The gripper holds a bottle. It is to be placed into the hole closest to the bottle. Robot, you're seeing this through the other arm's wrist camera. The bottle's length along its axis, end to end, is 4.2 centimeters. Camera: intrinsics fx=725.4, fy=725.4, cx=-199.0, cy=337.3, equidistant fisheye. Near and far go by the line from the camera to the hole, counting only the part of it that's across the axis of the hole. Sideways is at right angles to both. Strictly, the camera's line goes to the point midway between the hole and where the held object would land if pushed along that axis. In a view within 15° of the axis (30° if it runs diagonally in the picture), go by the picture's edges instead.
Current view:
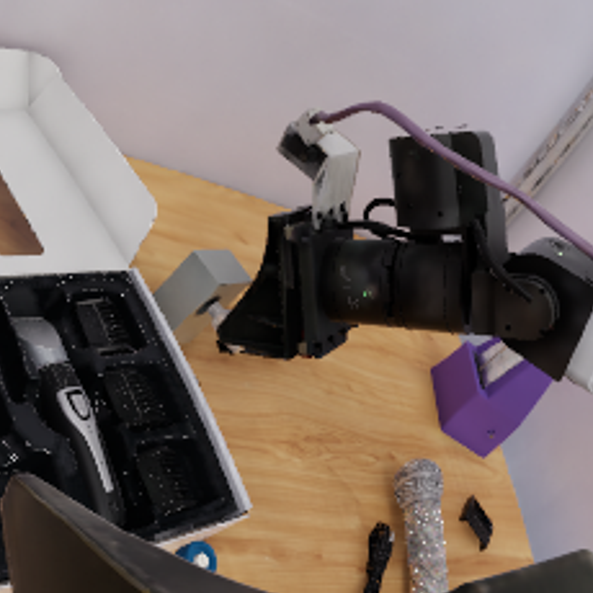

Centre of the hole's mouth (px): (207, 305)
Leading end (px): (212, 306)
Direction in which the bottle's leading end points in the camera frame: [-0.41, -0.76, 0.50]
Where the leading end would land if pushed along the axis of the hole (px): (210, 303)
